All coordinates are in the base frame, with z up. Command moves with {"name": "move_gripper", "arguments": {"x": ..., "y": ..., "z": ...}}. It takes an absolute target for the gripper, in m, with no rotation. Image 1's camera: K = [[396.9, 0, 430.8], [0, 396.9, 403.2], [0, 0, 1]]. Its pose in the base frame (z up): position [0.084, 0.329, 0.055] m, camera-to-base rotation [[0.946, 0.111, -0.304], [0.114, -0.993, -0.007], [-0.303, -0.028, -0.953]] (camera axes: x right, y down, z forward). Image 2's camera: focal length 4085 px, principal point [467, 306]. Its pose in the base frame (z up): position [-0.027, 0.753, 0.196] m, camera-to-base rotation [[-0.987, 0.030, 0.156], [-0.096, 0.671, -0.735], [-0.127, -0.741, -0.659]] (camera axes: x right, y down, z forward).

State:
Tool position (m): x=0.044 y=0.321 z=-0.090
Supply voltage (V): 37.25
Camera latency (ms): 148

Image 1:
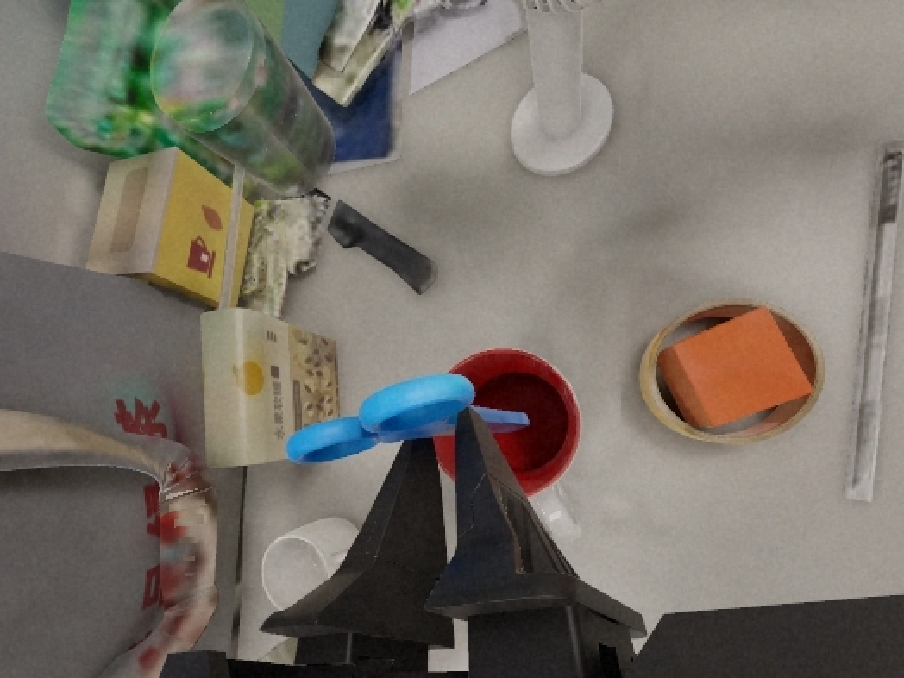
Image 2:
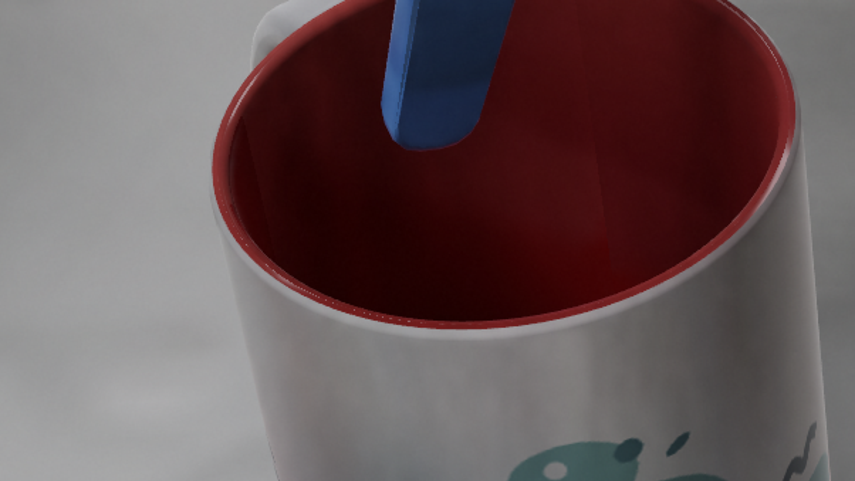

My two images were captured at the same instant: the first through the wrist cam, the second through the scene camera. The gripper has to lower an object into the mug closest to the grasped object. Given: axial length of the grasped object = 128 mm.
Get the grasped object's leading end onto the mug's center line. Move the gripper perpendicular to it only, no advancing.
{"name": "move_gripper", "arguments": {"x": 0.033, "y": 0.319, "z": -0.090}}
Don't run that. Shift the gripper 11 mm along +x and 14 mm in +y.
{"name": "move_gripper", "arguments": {"x": 0.055, "y": 0.335, "z": -0.090}}
